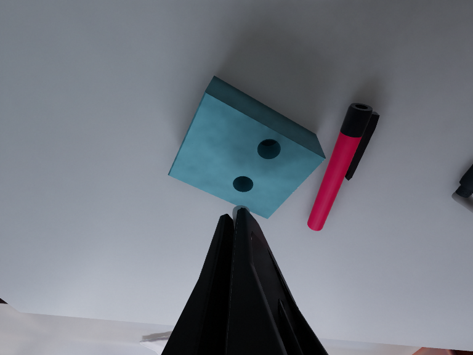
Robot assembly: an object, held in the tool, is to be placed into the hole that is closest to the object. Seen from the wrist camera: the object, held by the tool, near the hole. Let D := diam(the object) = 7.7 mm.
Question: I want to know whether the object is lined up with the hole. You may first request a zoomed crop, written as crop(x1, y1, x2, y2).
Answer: crop(190, 170, 290, 270)
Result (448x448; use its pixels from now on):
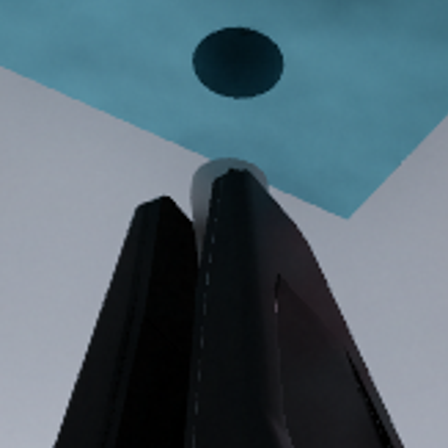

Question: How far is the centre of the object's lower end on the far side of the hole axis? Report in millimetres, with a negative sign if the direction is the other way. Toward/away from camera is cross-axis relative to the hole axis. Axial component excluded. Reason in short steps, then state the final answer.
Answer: Leading end at (229, 184), hole at (238, 63)
Gap along the axis ≈ 13.1 mm
Pushed straight in, it lands at (237, 98)
Its miss has a component of 34.3 px away from the camera
Scale that way ≈ 7.02 px/mm
Offset = 34.3 / 7.02 = 4.9 mm
So: +4.9
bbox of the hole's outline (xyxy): [192, 27, 283, 98]
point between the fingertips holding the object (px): (267, 266)
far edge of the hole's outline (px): (235, 98)
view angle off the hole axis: 39°
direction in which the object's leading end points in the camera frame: [0.07, -0.63, 0.77]
